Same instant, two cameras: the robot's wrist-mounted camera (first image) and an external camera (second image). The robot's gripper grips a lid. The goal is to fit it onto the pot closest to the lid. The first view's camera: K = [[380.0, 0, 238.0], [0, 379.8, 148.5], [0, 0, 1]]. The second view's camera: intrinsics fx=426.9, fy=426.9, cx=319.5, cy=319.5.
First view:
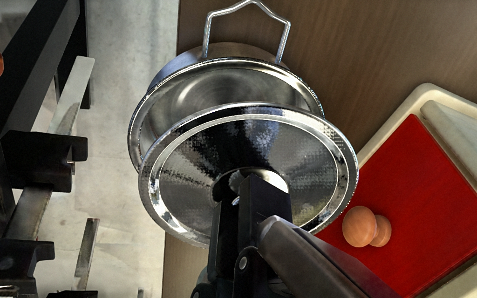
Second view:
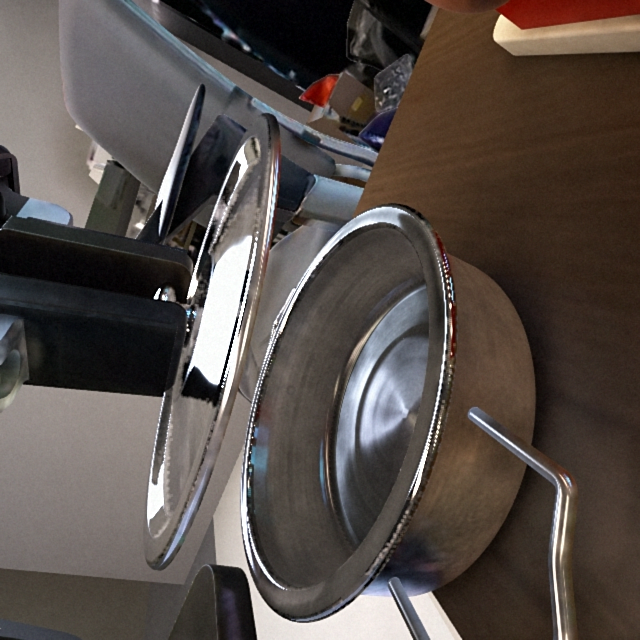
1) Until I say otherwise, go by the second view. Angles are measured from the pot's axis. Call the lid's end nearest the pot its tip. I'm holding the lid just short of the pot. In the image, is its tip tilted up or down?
Up
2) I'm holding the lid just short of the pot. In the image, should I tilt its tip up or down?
Down
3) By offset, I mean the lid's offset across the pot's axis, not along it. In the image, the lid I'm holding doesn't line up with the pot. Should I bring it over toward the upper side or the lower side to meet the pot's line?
lower
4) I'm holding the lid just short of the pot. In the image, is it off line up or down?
up
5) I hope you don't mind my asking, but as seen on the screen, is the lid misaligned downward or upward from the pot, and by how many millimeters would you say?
Upward, 5.6 mm
